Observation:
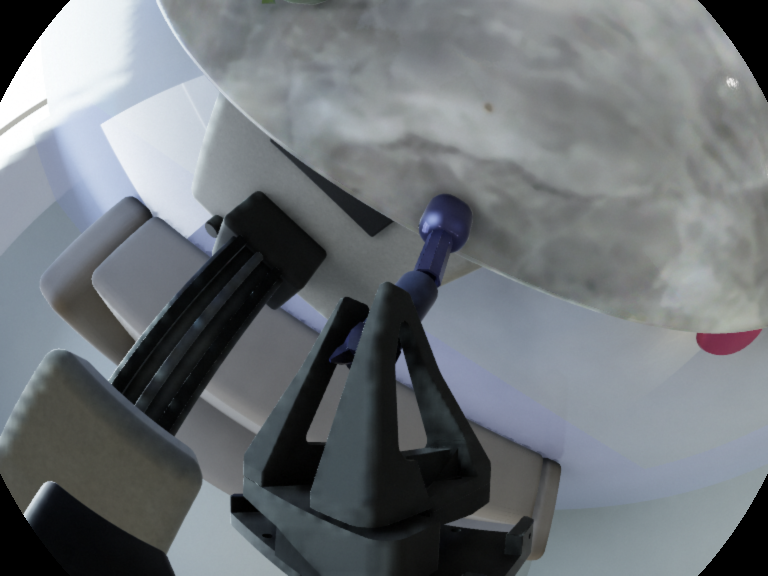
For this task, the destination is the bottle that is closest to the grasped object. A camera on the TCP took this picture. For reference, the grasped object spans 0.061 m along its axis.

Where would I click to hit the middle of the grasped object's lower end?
(418, 289)
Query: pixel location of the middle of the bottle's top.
(425, 280)
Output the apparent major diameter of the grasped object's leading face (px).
42
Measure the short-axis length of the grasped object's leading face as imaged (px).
33
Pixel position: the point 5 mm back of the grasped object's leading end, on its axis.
(414, 294)
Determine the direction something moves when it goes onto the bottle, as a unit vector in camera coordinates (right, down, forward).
[0.35, -0.69, 0.64]
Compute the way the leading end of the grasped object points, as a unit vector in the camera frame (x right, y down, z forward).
[0.47, -0.49, 0.74]
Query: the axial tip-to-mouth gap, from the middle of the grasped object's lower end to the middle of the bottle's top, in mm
9.8
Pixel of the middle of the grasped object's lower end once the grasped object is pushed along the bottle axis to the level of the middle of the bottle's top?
(423, 275)
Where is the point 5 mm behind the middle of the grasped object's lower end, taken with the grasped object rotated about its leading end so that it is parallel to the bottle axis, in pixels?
(415, 296)
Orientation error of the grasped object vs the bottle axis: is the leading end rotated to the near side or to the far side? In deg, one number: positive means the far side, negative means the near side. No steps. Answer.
11
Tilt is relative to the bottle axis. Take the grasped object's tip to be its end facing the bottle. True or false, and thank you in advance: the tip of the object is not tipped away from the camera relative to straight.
False
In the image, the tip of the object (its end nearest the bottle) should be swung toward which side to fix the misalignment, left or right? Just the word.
left
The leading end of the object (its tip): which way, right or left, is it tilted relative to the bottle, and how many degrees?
Right, 9°
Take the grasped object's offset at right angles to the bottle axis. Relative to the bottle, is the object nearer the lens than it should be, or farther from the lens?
Nearer
